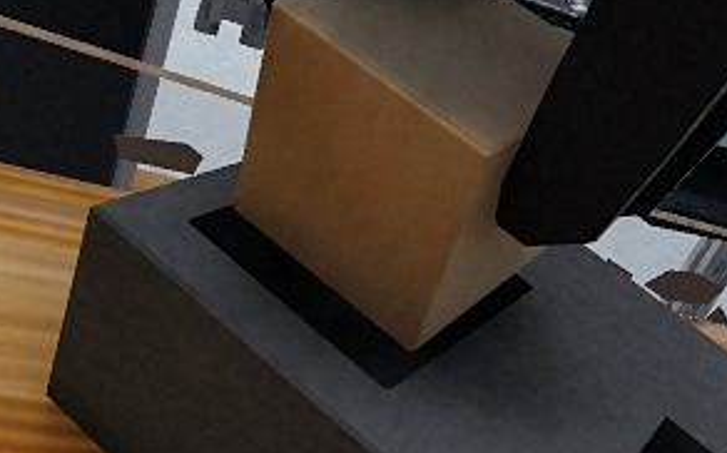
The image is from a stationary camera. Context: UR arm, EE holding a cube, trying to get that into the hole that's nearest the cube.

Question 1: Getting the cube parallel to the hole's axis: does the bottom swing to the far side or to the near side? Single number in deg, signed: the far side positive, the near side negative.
-6.6
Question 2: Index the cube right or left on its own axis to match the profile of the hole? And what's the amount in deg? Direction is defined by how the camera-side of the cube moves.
left, 0.2°
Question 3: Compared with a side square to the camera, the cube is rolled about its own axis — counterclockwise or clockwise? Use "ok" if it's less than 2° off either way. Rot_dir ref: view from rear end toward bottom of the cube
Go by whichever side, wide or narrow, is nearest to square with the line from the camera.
clockwise
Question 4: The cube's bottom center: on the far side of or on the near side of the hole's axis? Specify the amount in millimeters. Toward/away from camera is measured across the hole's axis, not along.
far side, 2.7 mm
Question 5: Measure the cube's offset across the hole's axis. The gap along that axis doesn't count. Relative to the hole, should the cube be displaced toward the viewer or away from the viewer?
Toward the viewer
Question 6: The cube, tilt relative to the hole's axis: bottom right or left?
right
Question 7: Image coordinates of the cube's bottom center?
x=399, y=230
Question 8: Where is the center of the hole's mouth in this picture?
x=374, y=257
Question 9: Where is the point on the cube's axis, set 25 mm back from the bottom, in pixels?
x=452, y=73
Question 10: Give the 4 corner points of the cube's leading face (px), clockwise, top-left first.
x=229, y=209, x=390, y=133, x=547, y=249, x=410, y=356
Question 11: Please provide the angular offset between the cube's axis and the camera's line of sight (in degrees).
49.2°
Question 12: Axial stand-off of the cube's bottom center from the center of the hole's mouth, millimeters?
3.4 mm
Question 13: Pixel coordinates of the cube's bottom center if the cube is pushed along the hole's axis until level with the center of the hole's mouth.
x=390, y=250
